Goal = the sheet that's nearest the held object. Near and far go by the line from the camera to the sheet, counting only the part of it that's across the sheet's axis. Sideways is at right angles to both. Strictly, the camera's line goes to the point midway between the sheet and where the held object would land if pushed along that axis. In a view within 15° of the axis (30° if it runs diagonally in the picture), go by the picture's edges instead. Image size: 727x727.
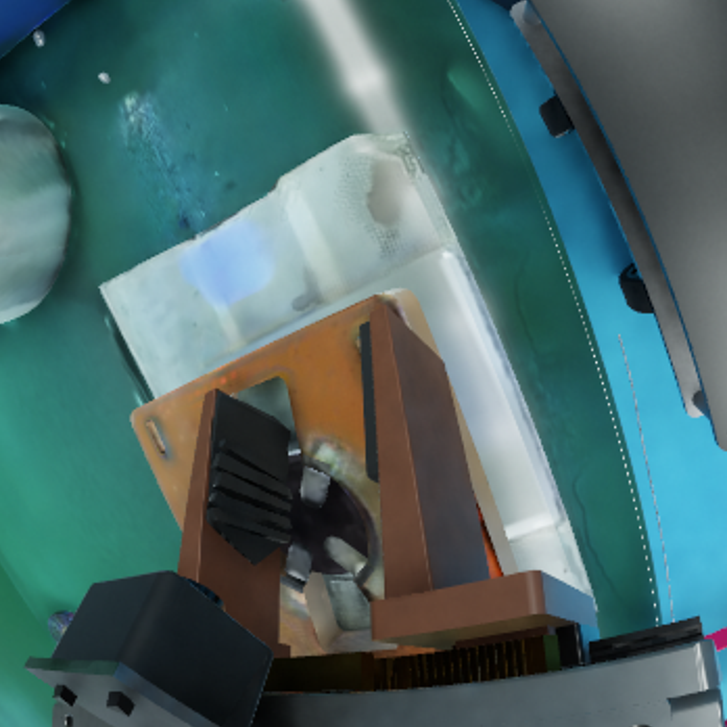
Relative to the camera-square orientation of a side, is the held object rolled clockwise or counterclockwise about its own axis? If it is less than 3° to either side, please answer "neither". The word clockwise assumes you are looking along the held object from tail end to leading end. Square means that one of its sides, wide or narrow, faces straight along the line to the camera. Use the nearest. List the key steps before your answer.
Across its leading end, its midline runs from (257, 349) to (390, 649)
Square to the camera, that would run from (210, 390) to (449, 629)
So it's rolled about 26° clockwise
Final answer: Clockwise
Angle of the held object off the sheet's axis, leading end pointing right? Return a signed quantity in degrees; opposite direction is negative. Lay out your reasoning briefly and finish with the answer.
Leading end at (327, 512)
10 mm back along its center line: (312, 526)
If it were straight, that would be at (320, 529)
The difference has a component of 7.7 px left
At about 3.4 px/mm, that's 7.7 / 3.4 = 2.3 mm
Its tail end leans asin(2.3 / 10) = 13° that way, so its leading end points right
Final answer: 13
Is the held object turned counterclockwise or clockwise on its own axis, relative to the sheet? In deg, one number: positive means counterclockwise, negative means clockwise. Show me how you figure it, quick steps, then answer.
Across its leading end, its midline runs from (257, 349) to (390, 649)
Matched to the sheet, that would run from (255, 350) to (392, 648)
So it's rolled about 1° clockwise
Final answer: -1
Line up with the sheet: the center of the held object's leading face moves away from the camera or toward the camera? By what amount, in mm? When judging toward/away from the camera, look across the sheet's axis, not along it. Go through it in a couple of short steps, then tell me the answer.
Leading end at (327, 512), sheet at (351, 462)
Gap along the axis ≈ 48.3 mm
Pushed straight on, it lands at (356, 448)
Its miss has a component of 15.0 px toward the camera
Scale that way ≈ 2.29 px/mm
Offset = 15.0 / 2.29 = 6.6 mm
Final answer: Away, 6.6 mm
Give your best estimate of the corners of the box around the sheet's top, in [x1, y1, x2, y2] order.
[89, 112, 599, 681]
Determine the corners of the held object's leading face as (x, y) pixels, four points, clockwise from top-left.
(150, 399), (410, 282), (538, 632), (274, 654)
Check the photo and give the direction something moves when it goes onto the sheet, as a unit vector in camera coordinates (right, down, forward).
[0.21, -0.34, 0.92]
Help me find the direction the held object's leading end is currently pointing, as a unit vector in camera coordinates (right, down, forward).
[0.43, -0.28, 0.86]
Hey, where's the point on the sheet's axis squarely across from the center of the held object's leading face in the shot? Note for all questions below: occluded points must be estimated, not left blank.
(322, 528)
